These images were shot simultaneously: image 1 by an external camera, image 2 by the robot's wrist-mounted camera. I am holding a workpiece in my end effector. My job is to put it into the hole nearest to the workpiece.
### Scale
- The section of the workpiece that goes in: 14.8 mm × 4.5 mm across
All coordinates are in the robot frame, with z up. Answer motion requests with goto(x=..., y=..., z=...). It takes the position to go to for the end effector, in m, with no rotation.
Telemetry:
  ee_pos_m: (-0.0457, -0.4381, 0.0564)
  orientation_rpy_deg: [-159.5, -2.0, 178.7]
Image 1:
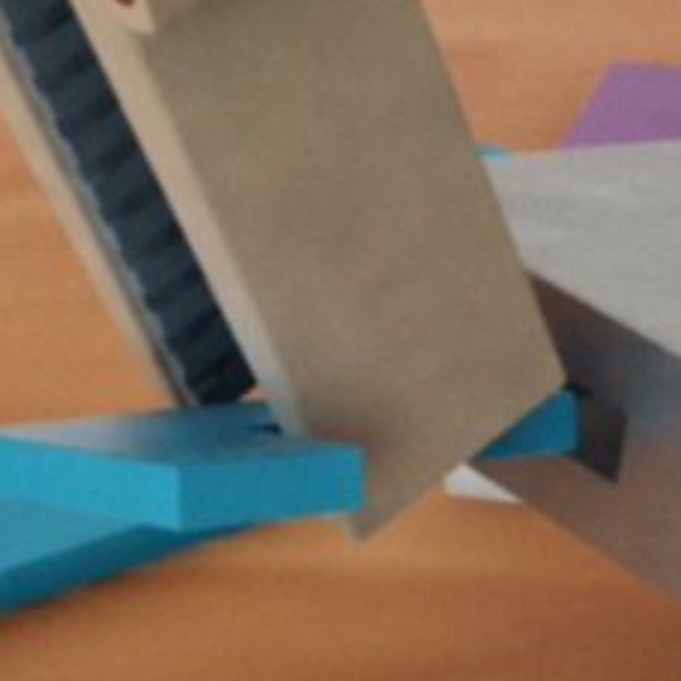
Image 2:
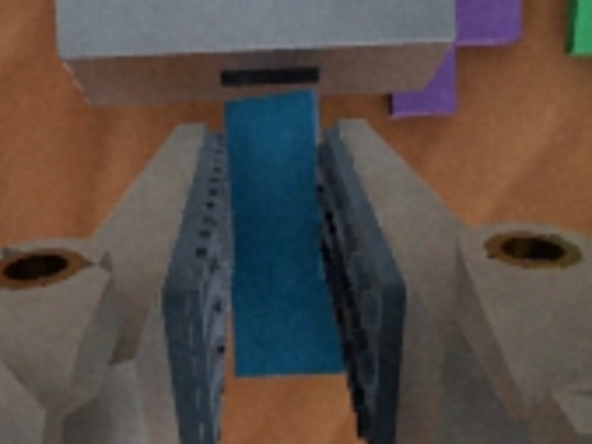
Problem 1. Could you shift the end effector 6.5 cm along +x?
goto(x=0.0193, y=-0.4381, z=0.0564)
